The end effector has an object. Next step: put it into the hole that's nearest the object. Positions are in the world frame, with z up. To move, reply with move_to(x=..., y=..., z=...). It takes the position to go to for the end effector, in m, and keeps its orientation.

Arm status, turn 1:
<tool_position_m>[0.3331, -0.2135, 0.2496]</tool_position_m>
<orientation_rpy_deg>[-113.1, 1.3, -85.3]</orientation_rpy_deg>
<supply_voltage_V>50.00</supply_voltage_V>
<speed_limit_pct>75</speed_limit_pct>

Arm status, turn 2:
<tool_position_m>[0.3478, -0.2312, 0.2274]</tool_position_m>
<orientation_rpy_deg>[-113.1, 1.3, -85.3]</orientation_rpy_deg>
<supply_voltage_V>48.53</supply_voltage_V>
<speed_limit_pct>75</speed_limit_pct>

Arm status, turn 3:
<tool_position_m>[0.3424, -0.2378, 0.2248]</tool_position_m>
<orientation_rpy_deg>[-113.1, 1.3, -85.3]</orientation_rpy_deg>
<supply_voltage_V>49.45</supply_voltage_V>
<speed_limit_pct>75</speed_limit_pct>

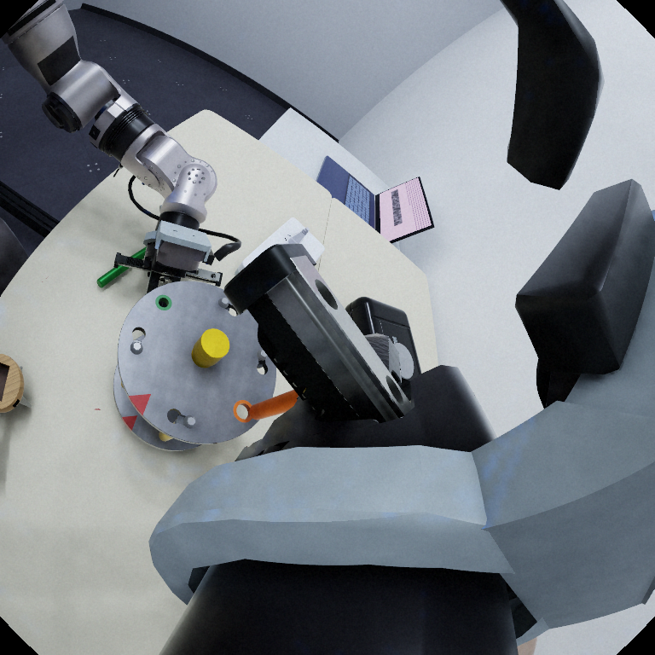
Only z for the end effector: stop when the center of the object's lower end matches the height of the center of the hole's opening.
move_to(x=0.3424, y=-0.2378, z=0.2136)

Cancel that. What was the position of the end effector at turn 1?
[0.3331, -0.2135, 0.2496]

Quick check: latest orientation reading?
[-113.1, 1.3, -85.3]

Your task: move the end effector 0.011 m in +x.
move_to(x=0.3534, y=-0.2378, z=0.2248)
